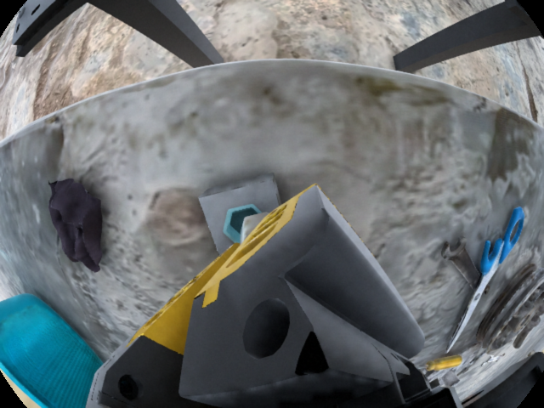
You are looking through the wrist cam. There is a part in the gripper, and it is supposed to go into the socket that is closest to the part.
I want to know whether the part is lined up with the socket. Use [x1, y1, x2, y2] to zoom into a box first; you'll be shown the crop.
[190, 160, 320, 290]
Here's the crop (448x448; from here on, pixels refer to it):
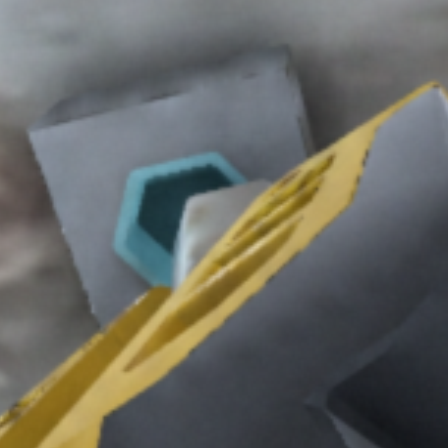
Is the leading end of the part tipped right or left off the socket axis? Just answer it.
Left
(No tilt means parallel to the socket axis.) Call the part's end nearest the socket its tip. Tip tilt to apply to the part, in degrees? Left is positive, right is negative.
-11°
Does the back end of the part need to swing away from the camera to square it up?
No
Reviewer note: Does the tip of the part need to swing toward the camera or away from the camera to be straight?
The tip needs to swing 15° away from the camera.
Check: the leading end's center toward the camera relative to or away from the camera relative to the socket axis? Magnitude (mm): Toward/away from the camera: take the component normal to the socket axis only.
Toward, 3.5 mm
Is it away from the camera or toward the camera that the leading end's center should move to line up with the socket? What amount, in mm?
Away, 3.5 mm
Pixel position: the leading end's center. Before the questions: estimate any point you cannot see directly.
(244, 237)
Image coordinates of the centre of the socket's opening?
(194, 231)
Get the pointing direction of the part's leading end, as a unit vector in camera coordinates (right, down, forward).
[-0.10, -0.58, 0.81]
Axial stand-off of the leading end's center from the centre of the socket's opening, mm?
5.2 mm
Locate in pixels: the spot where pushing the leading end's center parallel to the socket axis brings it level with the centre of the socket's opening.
(246, 221)
